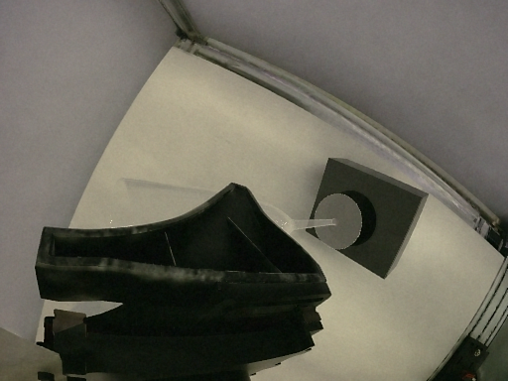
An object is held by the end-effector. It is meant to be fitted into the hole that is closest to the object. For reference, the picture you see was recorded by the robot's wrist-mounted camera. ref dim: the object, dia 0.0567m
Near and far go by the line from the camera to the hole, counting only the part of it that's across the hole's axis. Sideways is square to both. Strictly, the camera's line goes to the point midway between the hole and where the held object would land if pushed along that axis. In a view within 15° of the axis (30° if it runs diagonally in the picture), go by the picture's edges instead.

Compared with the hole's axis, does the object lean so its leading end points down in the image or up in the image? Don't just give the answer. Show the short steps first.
Leading end at (337, 221)
50 mm back along its center line: (308, 223)
If it were straight, that would be at (310, 231)
The difference has a component of 7.4 px up in the image
At about 1.14 px/mm, that's 7.4 / 1.14 = 6.5 mm
Its back end leans asin(6.5 / 50) = 7° that way, so its leading end points down in the image
=> Down
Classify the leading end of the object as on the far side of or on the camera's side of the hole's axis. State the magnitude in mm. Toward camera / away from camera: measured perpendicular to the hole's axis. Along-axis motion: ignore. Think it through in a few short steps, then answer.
Leading end at (337, 221), hole at (350, 218)
Gap along the axis ≈ 7.3 mm
Pushed straight in, it lands at (340, 220)
Its miss has a component of 9.8 px away from the camera
Scale that way ≈ 0.85 px/mm
Offset = 9.8 / 0.85 = 11.5 mm
=> 11.5 mm to the far side
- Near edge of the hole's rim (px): (374, 209)
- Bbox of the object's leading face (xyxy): [314, 193, 362, 249]
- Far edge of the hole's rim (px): (328, 226)
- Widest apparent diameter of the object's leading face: 55 px
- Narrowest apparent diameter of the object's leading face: 47 px
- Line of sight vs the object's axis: 30°
